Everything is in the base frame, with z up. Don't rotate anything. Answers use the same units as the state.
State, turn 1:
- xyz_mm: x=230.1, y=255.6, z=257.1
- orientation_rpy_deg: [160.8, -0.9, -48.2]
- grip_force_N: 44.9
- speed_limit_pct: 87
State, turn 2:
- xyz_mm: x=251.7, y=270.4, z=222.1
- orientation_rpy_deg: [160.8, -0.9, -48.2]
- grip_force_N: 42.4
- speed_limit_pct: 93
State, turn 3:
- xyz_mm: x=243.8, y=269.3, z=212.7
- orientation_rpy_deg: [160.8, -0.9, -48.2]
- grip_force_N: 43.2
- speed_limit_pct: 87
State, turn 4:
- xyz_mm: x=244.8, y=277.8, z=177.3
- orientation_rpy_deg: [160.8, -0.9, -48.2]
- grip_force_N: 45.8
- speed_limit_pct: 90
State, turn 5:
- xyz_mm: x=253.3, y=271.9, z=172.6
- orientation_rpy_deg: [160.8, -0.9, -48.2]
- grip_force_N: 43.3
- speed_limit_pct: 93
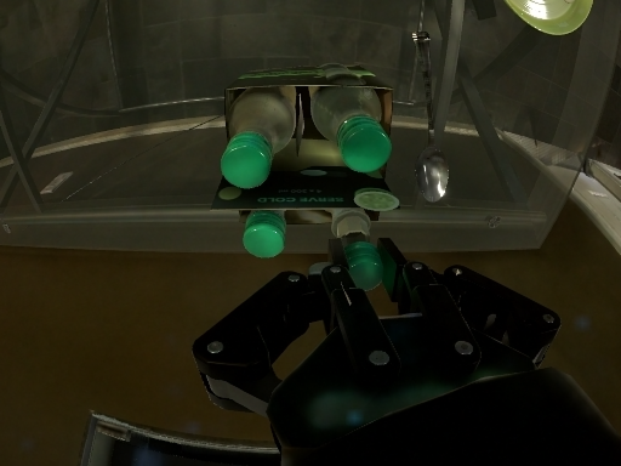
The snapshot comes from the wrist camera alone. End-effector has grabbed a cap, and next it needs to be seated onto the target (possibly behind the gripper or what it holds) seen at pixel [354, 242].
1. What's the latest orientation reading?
[160.8, -0.9, -48.2]

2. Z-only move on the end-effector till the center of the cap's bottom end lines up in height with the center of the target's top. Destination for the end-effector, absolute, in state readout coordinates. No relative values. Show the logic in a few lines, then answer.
Now at x=253.3, y=271.9, z=172.6
Move by x=0.0, y=0.0, z=-9.0
x: 253.3 + 0.0 = 253.3
y: 271.9 + 0.0 = 271.9
z: 172.6 - 9.0 = 163.6
Answer: x=253.3, y=271.9, z=163.6
